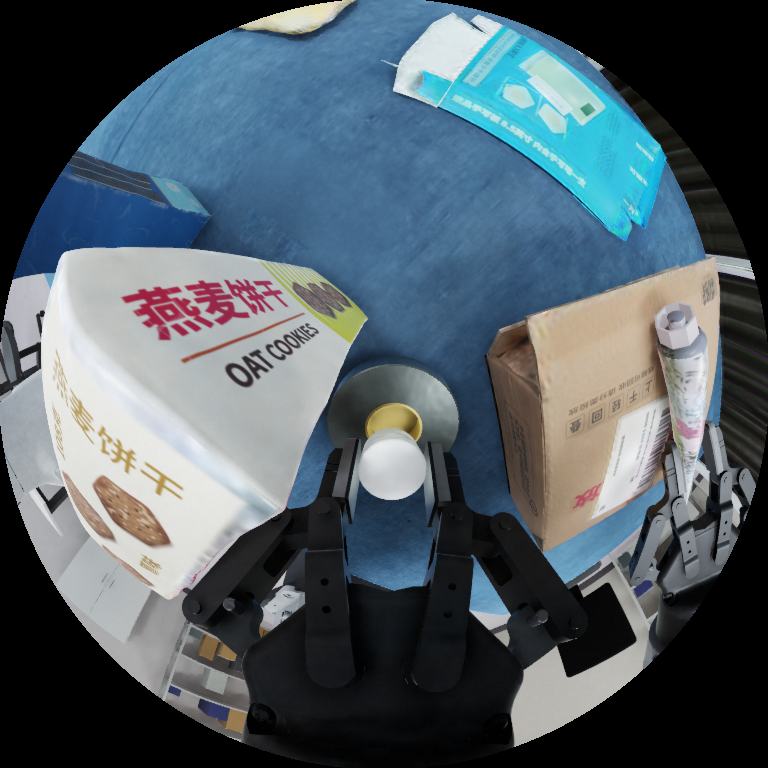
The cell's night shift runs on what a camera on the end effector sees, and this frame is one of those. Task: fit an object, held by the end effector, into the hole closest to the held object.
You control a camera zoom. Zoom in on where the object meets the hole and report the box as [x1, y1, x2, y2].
[320, 400, 470, 550]
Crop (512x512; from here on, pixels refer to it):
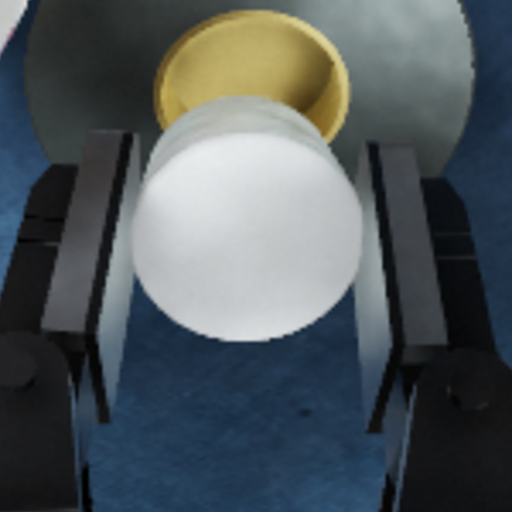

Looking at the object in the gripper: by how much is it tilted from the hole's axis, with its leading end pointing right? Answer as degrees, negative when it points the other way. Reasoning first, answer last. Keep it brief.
Leading end at (240, 183)
20 mm back along its center line: (247, 235)
If it were straight, that would be at (242, 263)
The difference has a component of 5.6 px right
At about 6.91 px/mm, that's 5.6 / 6.91 = 0.8 mm
Its tail end leans asin(0.8 / 20) = 2° that way, so its leading end points left
So: -2

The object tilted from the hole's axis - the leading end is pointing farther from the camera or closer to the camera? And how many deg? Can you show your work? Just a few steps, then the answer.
Leading end at (240, 183)
20 mm back along its center line: (247, 235)
If it were straight, that would be at (242, 263)
The difference has a component of 25.7 px closer to the camera
At about 5.11 px/mm, that's 25.7 / 5.11 = 5.0 mm
Its tail end leans asin(5.0 / 20) = 14° that way, so its leading end points farther from the camera
So: 14° farther

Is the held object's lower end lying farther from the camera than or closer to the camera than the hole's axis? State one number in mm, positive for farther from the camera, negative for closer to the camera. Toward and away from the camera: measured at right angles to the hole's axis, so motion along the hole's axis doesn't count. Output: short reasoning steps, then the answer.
Leading end at (240, 183), hole at (251, 98)
Gap along the axis ≈ 27.1 mm
Pushed straight in, it lands at (238, 98)
Its miss has a component of 0.7 px closer to the camera
Scale that way ≈ 4.47 px/mm
Offset = 0.7 / 4.47 = 0.2 mm
So: -0.2
